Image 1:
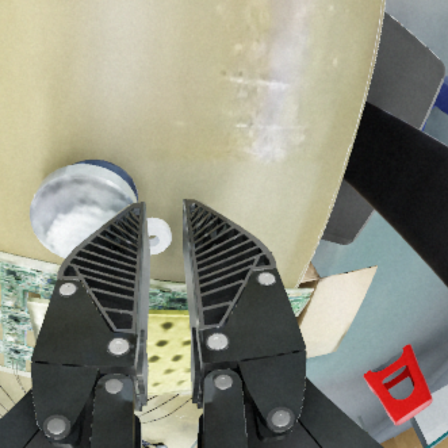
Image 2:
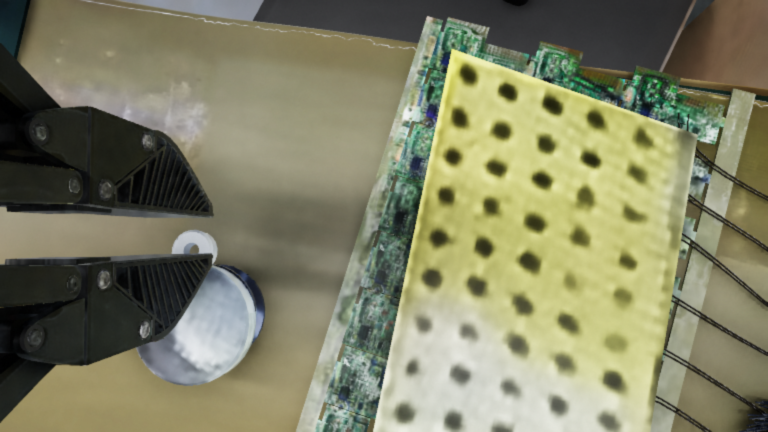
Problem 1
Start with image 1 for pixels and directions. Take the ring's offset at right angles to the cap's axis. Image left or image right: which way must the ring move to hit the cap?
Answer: Image left
